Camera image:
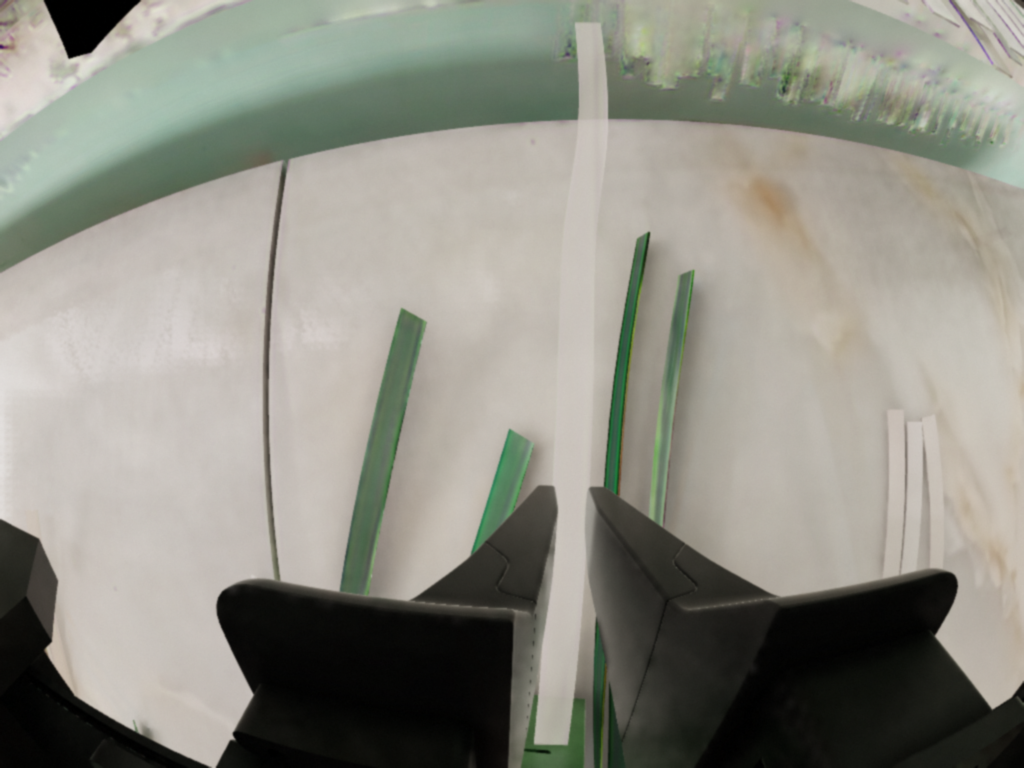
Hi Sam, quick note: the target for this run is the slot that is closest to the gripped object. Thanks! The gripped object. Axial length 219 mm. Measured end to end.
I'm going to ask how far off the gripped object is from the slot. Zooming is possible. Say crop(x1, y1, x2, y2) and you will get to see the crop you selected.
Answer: crop(490, 618, 640, 768)
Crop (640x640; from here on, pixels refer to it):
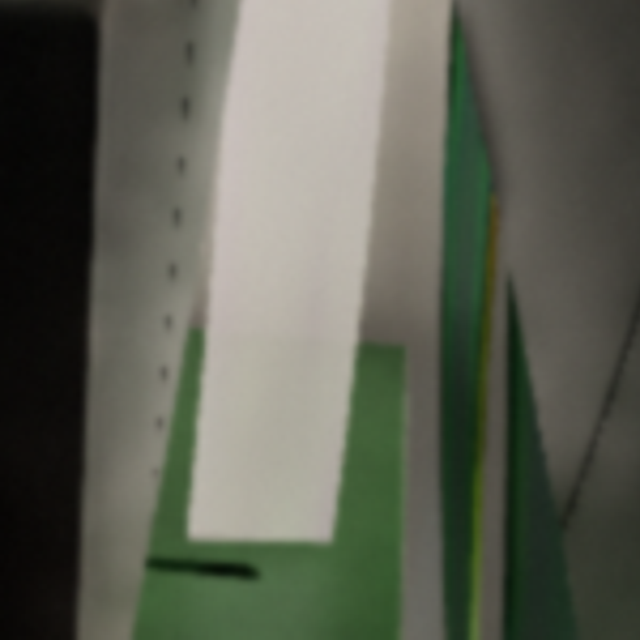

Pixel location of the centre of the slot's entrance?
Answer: [175, 564]

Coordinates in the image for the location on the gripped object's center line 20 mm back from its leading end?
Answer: [294, 280]

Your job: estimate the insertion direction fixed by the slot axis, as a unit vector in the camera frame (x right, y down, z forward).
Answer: [-0.07, 0.99, -0.16]

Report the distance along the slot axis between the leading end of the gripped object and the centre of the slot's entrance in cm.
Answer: 0.08 cm

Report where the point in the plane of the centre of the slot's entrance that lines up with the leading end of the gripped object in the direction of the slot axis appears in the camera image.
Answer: [257, 550]

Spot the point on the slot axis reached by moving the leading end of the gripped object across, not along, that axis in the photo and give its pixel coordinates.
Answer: [176, 554]

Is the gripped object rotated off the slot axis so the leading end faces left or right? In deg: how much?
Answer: 1° left

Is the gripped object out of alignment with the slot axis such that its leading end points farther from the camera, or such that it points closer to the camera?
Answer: Farther

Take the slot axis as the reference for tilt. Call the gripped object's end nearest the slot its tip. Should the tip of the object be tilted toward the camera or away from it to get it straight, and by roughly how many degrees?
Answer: Toward the camera, 2°

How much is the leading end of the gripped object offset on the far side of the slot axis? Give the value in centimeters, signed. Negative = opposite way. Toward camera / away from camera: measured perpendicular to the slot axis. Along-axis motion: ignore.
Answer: 0.25

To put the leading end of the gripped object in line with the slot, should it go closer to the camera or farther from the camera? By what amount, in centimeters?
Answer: 0.25 cm closer

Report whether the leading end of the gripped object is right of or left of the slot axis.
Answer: Right

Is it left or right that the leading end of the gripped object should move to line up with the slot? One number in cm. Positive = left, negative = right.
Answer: 0.49
